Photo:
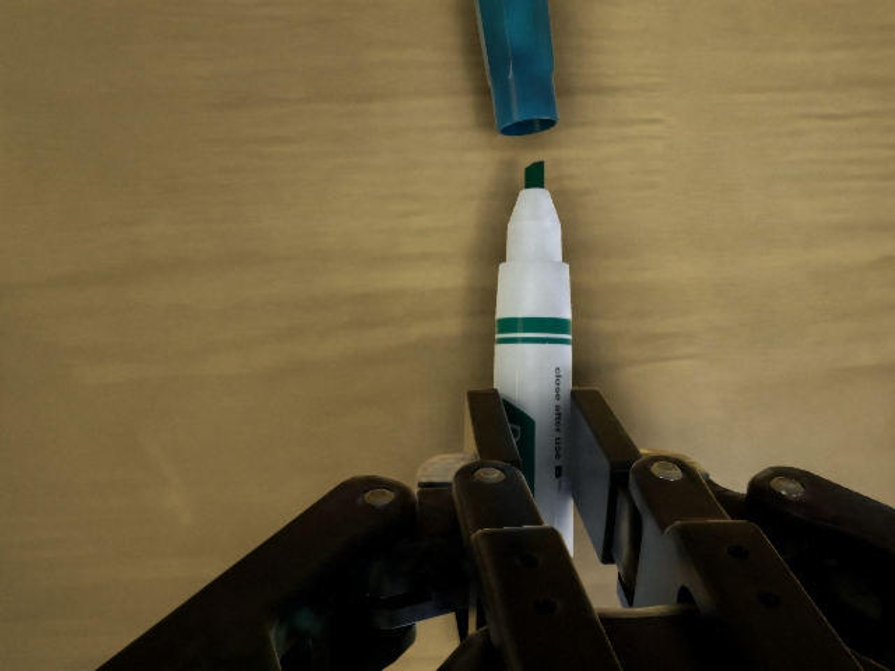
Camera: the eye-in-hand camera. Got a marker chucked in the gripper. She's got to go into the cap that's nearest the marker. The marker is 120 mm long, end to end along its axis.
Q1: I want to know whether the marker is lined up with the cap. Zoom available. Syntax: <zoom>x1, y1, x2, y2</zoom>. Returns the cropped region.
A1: <zoom>400, 80, 610, 290</zoom>
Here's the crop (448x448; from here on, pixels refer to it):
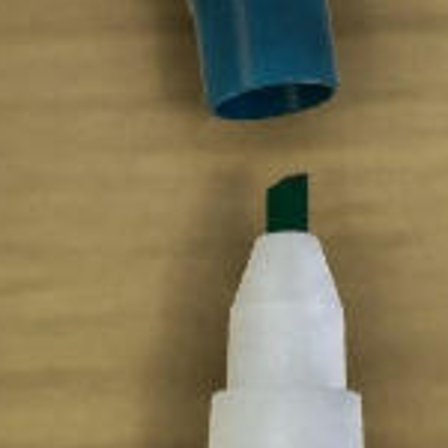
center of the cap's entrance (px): x=273, y=101
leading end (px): x=291, y=171
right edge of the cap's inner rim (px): x=333, y=91
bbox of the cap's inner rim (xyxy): [214, 82, 332, 119]
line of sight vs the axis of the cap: 75 degrees
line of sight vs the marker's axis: 74 degrees
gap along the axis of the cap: 8.4 mm
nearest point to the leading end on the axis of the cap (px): x=283, y=177
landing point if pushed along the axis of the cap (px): x=280, y=93
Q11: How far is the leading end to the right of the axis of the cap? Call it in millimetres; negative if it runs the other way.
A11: 0.9
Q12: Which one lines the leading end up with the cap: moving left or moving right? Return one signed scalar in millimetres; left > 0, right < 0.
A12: 0.9
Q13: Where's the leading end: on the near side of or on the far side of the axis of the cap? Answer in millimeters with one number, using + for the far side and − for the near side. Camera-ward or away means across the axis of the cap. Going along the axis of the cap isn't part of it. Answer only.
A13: -2.5
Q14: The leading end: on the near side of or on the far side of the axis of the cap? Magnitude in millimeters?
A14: near side, 2.5 mm
